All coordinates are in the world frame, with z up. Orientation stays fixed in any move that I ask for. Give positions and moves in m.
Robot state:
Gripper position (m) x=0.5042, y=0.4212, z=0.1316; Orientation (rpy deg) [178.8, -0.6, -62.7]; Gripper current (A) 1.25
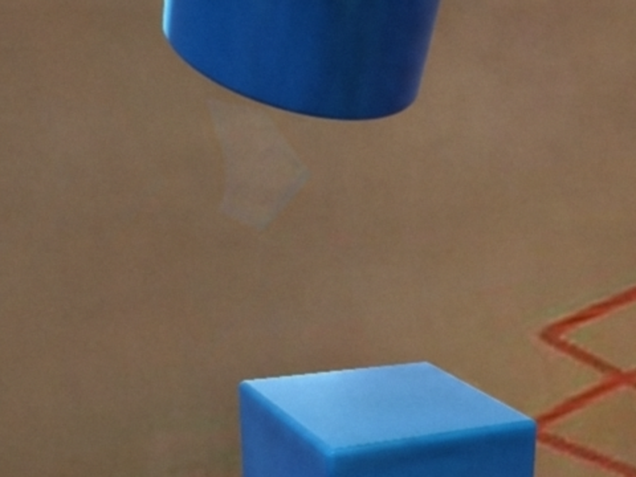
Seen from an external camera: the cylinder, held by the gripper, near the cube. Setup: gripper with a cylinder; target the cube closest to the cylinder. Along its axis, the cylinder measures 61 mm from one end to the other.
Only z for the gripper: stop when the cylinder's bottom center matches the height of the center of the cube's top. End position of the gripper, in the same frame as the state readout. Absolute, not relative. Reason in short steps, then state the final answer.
Now at x=0.5042, y=0.4212, z=0.1316
Move by x=0.0000, y=0.0000, z=-0.0406
x: 0.5042 + 0.0000 = 0.5042
y: 0.4212 + 0.0000 = 0.4212
z: 0.1316 - 0.0406 = 0.0910
So: x=0.5042, y=0.4212, z=0.0910
